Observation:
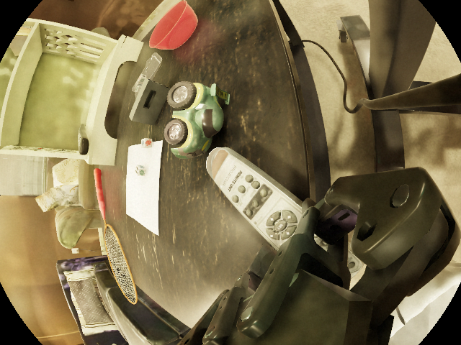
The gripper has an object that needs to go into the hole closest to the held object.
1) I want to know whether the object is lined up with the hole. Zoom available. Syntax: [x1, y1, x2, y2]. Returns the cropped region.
[130, 60, 330, 260]
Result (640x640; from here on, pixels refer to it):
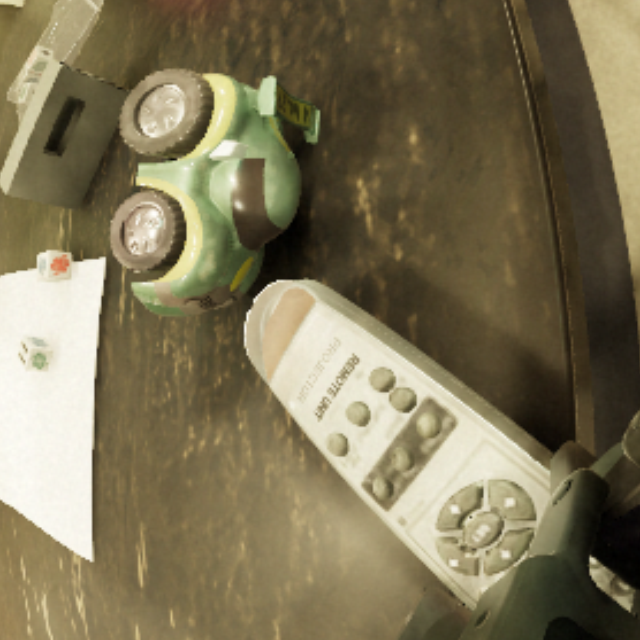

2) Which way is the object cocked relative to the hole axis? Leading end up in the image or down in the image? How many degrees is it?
up, 7 degrees

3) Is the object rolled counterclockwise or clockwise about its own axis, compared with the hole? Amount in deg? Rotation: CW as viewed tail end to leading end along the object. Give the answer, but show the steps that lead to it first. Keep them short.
Across its leading end, its midline runs from (251, 325) to (271, 284)
Matched to the hole, that would run from (249, 325) to (273, 284)
So it's rolled about 10° counterclockwise
=> counterclockwise, 10 degrees

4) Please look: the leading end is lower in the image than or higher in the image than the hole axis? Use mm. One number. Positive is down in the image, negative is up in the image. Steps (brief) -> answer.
Leading end at (261, 305), hole at (64, 127)
Gap along the axis ≈ 183.7 mm
Pushed straight in, it lands at (67, 131)
Its miss has a component of 5.6 px down in the image
Scale that way ≈ 1.65 px/mm
Offset = 5.6 / 1.65 = 3.4 mm
=> 3.4

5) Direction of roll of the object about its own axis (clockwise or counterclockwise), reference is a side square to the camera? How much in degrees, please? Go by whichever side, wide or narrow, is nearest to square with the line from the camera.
counterclockwise, 30 degrees

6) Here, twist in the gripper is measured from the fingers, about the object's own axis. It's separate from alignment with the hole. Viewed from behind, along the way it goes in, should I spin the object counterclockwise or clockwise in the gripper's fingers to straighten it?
clockwise

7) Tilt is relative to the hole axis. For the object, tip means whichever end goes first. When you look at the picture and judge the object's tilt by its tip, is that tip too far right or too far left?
The tip is too far left.

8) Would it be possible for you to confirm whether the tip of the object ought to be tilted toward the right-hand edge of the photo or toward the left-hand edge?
It ought to be tilted toward the right-hand edge.
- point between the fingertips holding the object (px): (521, 545)
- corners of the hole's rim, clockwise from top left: (67, 95), (87, 102), (61, 158), (41, 152)
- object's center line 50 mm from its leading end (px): (380, 410)
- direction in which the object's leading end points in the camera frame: [-0.70, -0.61, 0.37]
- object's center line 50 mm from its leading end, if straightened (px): (372, 405)
